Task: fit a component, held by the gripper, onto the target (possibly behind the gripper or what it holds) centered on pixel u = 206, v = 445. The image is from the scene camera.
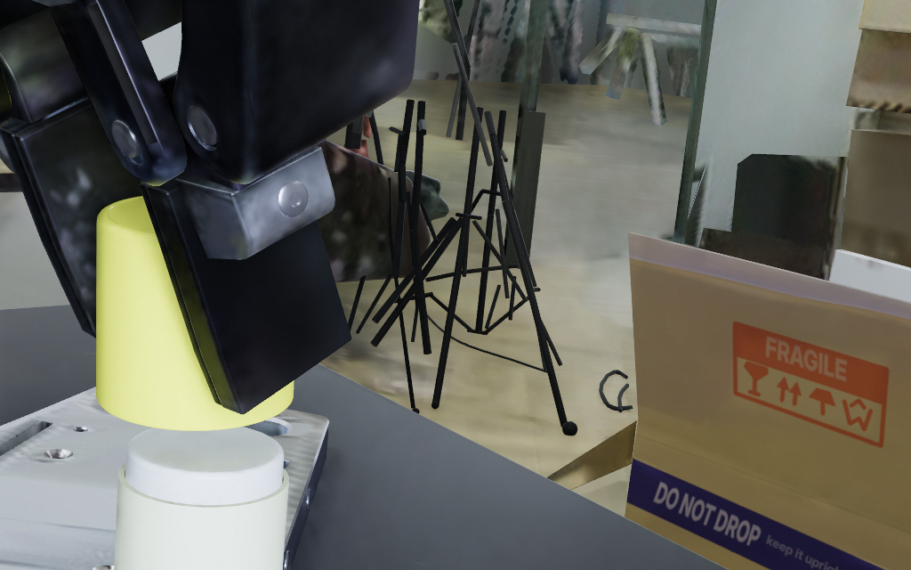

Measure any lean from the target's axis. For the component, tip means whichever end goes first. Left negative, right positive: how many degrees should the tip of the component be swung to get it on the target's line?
-2.1°
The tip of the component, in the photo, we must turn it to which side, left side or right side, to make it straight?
left
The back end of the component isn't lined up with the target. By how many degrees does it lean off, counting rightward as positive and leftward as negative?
-2.1°
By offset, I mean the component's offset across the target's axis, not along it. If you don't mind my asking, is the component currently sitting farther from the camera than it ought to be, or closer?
closer
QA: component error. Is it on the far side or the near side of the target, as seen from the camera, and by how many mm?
Near side, 2.2 mm
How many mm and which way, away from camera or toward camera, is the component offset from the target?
2.2 mm toward the camera.
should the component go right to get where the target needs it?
yes
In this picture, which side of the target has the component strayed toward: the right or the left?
It has strayed toward the left.
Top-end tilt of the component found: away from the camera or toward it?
The top end is tilted 3.5° toward the camera.
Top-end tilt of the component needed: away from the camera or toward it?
The top end needs tilting 3.5° away from the camera.
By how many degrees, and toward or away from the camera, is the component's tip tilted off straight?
3.5 degrees, away from the camera.
